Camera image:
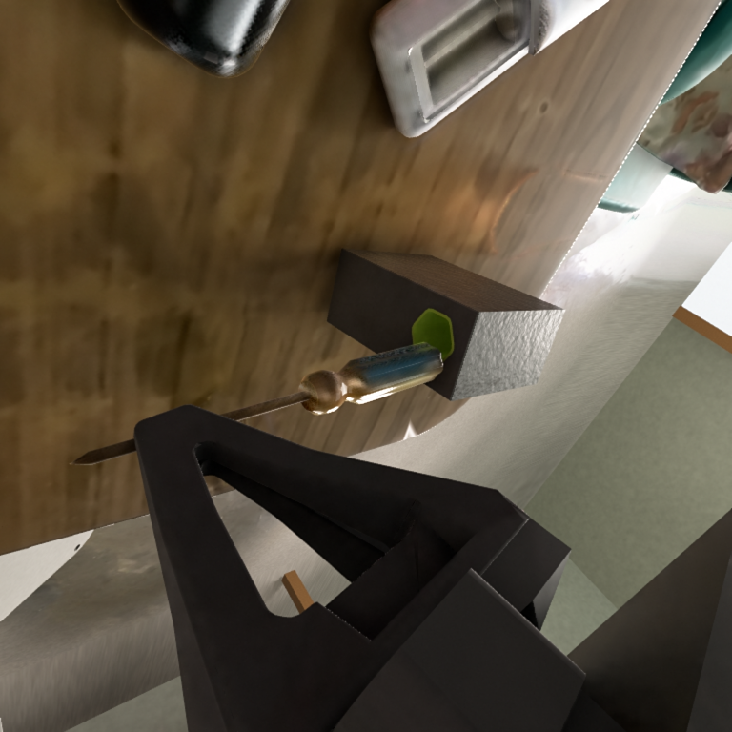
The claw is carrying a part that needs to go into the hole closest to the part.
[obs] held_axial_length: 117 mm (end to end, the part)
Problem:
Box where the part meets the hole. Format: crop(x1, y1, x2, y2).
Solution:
crop(270, 290, 460, 480)
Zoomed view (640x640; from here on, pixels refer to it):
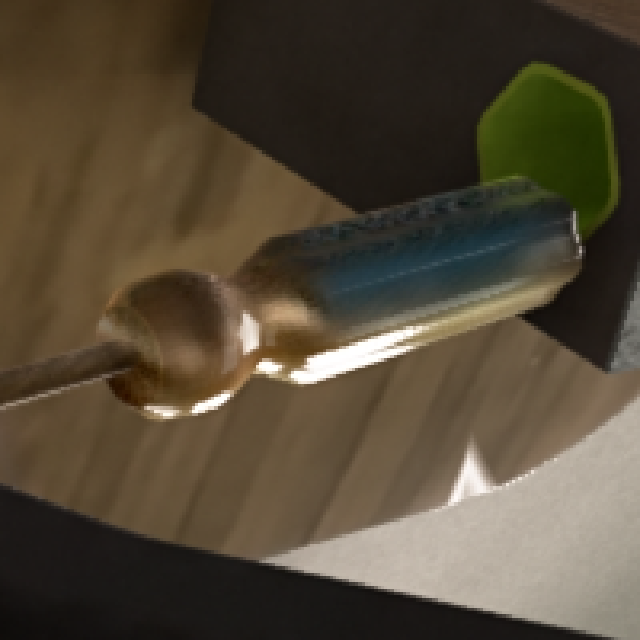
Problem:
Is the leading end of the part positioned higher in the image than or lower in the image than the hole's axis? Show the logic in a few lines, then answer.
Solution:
Leading end at (548, 234), hole at (545, 162)
Gap along the axis ≈ 2.0 mm
Pushed straight in, it lands at (561, 233)
Its miss has a component of 72.0 px down in the image
Scale that way ≈ 9.41 px/mm
Offset = 72.0 / 9.41 = 7.7 mm
=> Lower
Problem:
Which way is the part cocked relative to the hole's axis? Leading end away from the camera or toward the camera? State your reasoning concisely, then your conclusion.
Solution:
If it were straight, the part would be seen about 42° from end-on
It's seen about 41° from end-on
Its rear end leans 42 - 41 = 1° toward the camera, so its leading end points away from the camera
=> Away
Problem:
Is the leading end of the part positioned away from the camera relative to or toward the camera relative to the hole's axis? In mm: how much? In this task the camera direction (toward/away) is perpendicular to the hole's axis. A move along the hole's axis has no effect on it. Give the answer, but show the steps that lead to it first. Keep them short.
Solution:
Leading end at (548, 234), hole at (545, 162)
Gap along the axis ≈ 2.0 mm
Pushed straight in, it lands at (561, 233)
Its miss has a component of 9.1 px toward the camera
Scale that way ≈ 7.12 px/mm
Offset = 9.1 / 7.12 = 1.3 mm
=> Toward, 1.3 mm
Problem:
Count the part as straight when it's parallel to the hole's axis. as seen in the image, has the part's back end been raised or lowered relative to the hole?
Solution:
it's been lowered.
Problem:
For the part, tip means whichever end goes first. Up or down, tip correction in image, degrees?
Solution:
Down 6°
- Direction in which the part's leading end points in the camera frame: [0.72, -0.19, 0.67]
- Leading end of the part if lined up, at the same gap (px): (532, 163)
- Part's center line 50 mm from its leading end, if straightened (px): (164, 279)
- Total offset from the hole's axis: 7.8 mm
